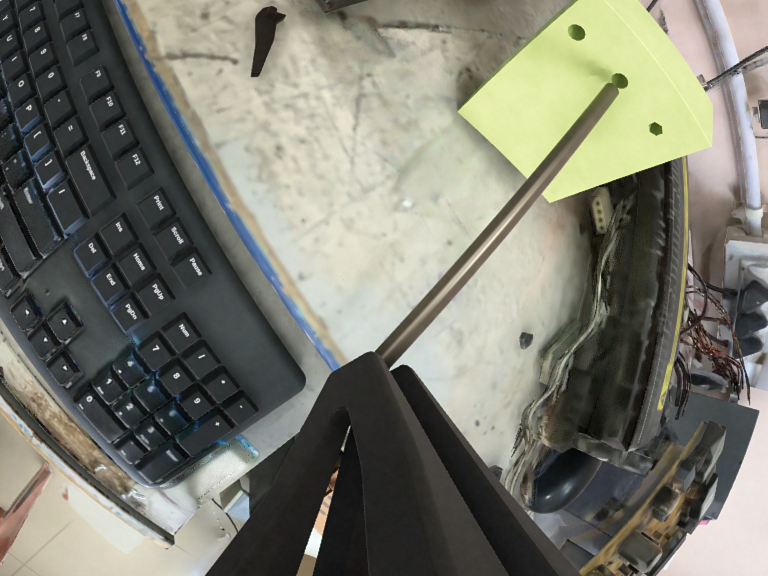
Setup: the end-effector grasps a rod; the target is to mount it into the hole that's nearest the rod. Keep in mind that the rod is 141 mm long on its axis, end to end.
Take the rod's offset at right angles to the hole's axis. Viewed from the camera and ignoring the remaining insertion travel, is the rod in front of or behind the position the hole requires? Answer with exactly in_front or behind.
behind
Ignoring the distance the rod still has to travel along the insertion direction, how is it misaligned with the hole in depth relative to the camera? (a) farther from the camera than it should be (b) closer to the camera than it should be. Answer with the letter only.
a
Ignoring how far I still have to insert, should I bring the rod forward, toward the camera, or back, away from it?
I should bring it forward.
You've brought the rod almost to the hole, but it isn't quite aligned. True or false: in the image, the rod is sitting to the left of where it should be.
True
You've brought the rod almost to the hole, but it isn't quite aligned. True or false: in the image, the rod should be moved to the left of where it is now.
False
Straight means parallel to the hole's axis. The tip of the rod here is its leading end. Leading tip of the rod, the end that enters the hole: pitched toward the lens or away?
Toward the lens
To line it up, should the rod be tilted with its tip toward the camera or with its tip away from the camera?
Tilt it 8° with its tip away from the camera.
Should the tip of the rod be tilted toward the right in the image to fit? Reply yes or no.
no
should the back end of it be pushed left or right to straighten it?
right
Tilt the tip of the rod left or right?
Left
